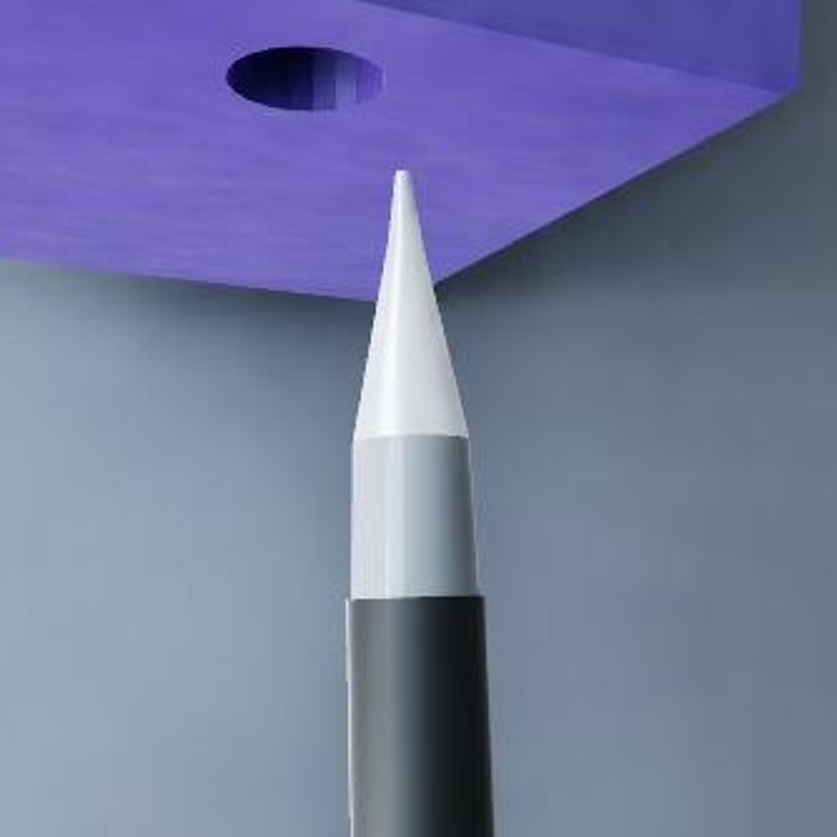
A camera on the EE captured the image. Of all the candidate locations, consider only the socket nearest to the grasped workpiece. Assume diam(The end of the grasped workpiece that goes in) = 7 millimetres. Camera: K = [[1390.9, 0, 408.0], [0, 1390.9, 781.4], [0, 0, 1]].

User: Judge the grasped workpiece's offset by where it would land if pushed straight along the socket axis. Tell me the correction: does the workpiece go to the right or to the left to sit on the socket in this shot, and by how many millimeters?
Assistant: To the left, 5.5 millimeters

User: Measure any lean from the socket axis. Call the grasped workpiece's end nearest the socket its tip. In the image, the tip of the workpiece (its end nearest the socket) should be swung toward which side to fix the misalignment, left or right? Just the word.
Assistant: right

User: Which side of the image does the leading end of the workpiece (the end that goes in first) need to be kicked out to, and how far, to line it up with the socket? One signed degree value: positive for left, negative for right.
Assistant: -2°
